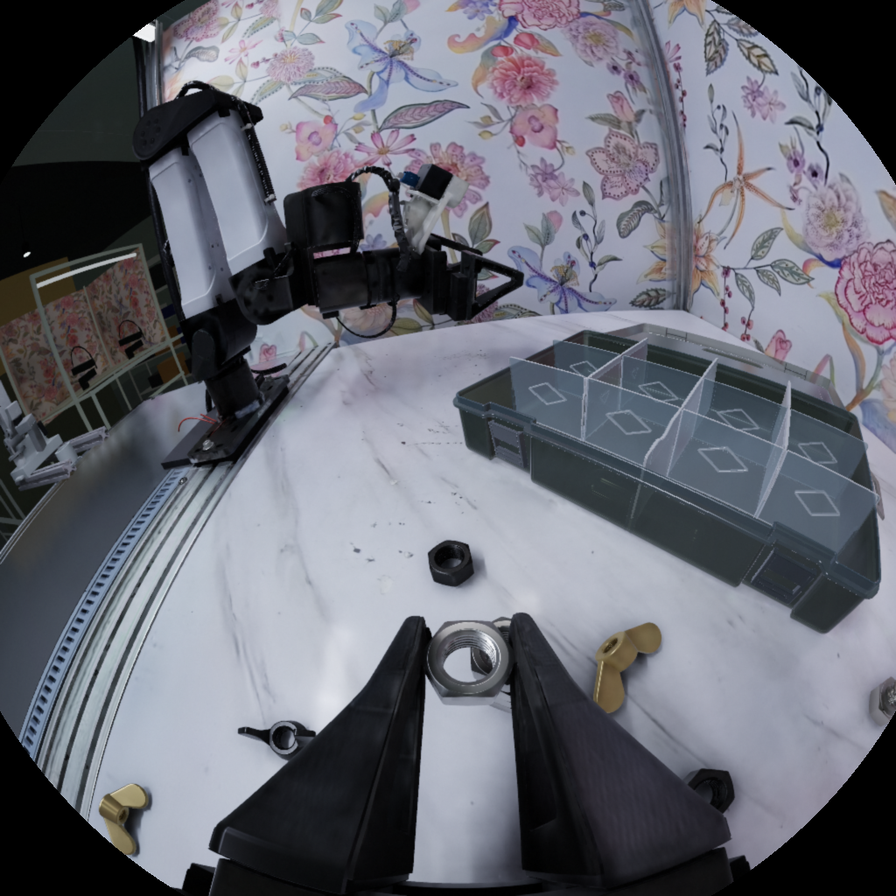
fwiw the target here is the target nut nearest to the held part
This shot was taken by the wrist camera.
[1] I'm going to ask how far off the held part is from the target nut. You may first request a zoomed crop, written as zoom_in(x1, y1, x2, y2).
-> zoom_in(400, 570, 620, 790)
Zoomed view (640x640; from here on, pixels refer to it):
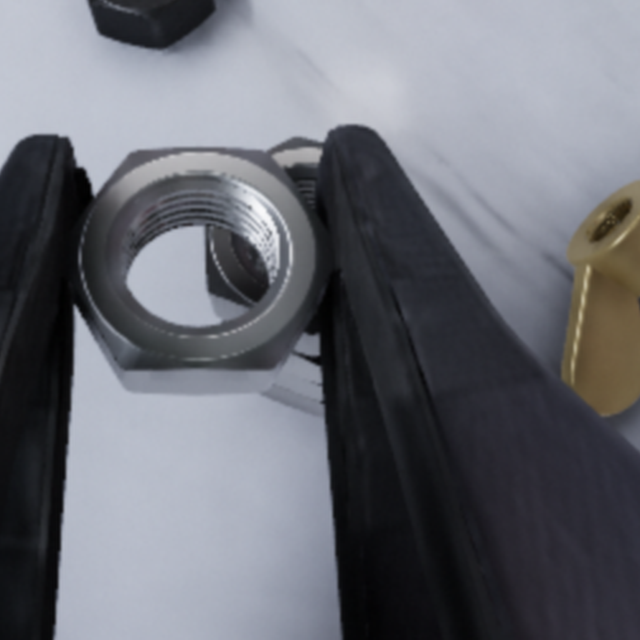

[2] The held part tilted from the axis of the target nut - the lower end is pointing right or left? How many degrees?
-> Left, 6.7°

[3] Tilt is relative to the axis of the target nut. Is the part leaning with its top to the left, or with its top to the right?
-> Top to the right

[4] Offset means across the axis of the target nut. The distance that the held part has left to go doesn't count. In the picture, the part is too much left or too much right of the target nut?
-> Too much left

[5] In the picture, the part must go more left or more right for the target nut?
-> More right

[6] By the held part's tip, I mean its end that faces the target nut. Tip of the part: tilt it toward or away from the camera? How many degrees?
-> Toward, 2.4°

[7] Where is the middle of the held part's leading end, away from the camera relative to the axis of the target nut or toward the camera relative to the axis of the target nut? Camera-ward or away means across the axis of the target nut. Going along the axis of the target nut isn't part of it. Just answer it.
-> Toward

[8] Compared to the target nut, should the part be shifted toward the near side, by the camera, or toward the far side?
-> Toward the far side, 10.0 mm.

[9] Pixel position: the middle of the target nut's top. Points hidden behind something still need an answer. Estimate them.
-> (303, 225)

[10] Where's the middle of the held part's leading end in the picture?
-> (197, 291)

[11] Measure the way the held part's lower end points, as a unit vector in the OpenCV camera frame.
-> [0.03, 0.81, 0.59]

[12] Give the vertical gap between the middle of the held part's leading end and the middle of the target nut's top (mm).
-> 10.9 mm

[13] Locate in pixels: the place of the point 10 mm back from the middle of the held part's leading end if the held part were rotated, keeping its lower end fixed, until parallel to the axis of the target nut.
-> (186, 257)

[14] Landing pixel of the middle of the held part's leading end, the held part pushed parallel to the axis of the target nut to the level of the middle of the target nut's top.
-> (208, 322)

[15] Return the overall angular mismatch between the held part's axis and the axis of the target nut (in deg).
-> 7.1°
